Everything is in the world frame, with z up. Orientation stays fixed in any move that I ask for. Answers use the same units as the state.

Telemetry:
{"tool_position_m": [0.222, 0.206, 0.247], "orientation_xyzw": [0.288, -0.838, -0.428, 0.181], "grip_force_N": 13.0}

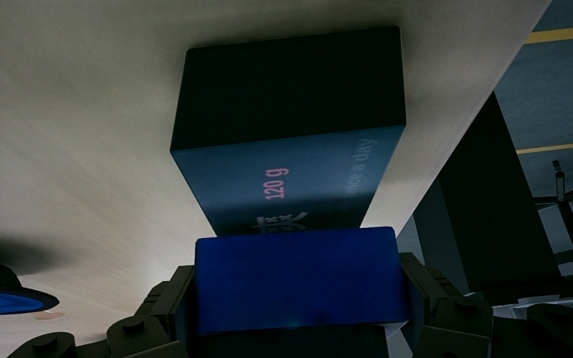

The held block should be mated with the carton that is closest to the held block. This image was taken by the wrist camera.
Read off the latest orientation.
[0.288, -0.838, -0.428, 0.181]
